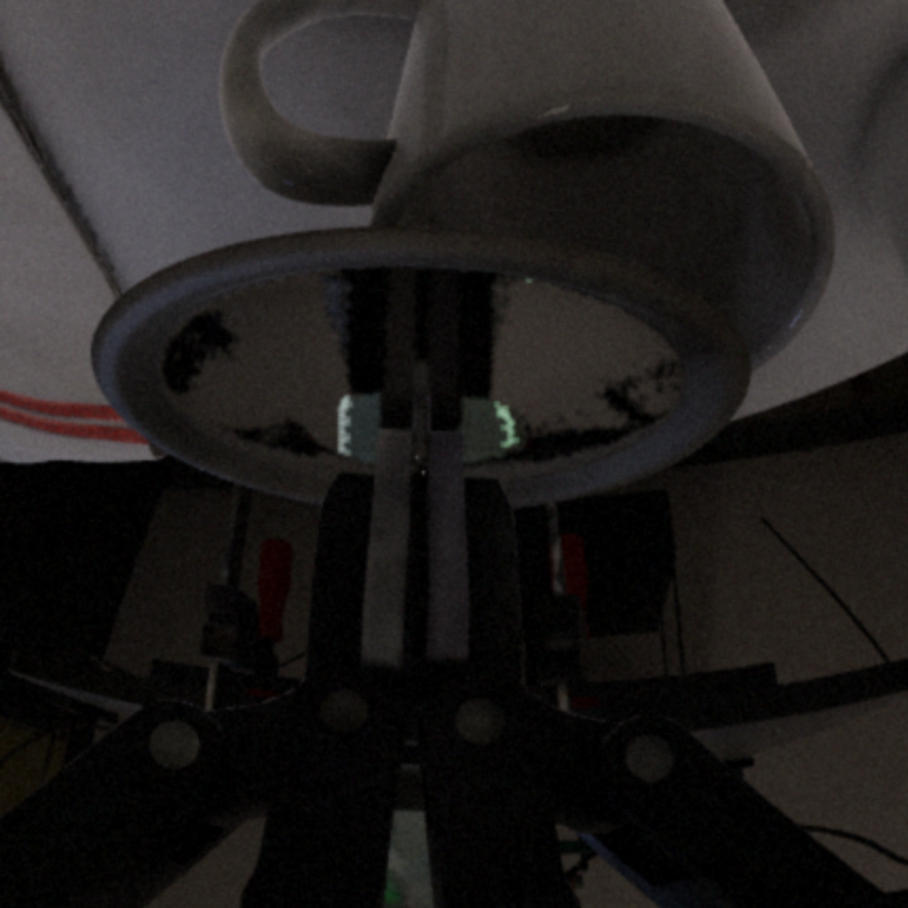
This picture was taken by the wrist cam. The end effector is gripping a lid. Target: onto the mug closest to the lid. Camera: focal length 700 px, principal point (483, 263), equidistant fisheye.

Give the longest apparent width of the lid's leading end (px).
554 px

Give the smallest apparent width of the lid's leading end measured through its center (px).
236 px

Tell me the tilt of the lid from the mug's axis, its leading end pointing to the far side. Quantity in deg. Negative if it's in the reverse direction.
-9

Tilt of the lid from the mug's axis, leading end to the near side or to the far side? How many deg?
Near side, 9°

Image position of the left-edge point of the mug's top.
(363, 301)

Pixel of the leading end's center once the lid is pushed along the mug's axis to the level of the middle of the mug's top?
(429, 309)

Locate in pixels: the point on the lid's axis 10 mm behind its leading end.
(418, 472)

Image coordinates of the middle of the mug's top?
(604, 301)

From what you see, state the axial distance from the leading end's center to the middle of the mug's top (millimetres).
20.6 mm

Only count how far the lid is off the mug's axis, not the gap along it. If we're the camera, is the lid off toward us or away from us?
away from us

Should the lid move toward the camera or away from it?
toward

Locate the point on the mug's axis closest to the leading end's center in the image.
(615, 403)

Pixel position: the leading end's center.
(419, 410)

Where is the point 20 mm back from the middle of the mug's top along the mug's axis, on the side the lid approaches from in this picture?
(615, 400)

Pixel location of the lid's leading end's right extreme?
(691, 397)

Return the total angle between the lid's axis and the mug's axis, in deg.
10°
